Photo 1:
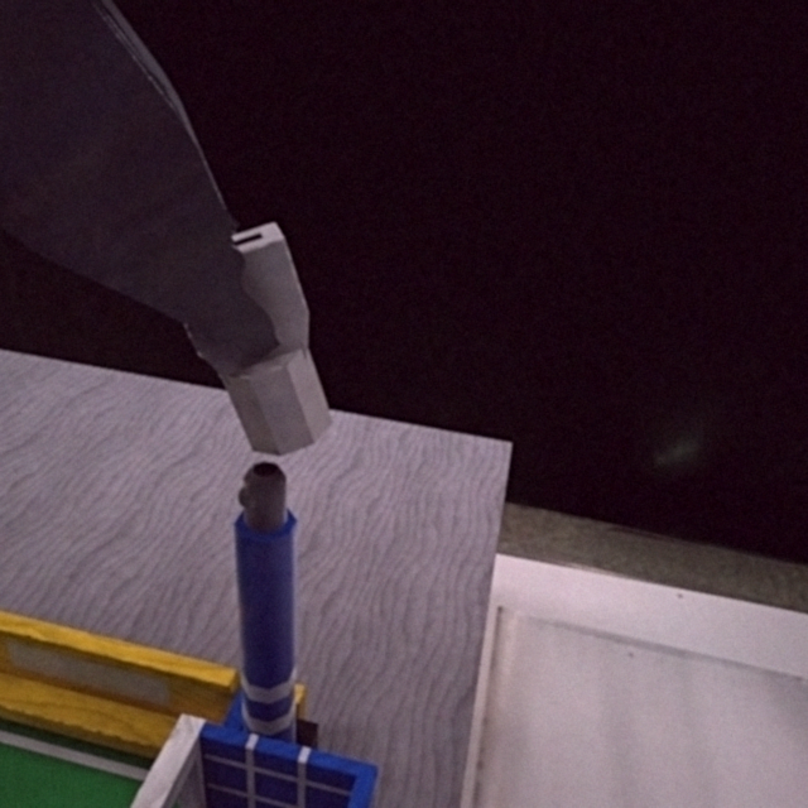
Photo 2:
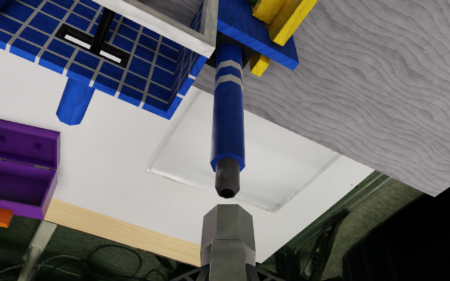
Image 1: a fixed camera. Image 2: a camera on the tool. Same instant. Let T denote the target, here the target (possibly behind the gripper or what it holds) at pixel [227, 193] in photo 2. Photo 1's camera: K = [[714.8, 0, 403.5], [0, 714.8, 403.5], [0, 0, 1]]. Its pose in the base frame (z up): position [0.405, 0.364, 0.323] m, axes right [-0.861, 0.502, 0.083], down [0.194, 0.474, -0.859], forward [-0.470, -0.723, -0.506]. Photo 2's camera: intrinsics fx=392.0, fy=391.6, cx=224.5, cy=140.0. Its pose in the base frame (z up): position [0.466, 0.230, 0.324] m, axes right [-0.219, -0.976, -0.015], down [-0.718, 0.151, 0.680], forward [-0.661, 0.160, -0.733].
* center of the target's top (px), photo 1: (264, 469)
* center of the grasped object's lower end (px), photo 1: (290, 428)
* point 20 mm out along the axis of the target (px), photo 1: (263, 381)
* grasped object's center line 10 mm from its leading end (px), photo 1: (274, 386)
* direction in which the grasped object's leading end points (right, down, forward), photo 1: [0.21, 0.80, 0.57]
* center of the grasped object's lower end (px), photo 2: (228, 223)
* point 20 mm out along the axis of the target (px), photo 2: (226, 244)
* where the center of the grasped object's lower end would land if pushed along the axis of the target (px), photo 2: (228, 202)
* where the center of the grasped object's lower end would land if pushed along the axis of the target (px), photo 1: (290, 465)
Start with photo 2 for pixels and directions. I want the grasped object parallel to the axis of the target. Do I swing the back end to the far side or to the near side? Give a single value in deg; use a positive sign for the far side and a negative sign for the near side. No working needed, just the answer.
17
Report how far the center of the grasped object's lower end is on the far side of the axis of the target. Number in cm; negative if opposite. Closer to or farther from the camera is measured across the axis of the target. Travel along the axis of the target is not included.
0.51
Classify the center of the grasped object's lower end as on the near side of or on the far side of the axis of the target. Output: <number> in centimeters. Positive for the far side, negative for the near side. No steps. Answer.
0.51
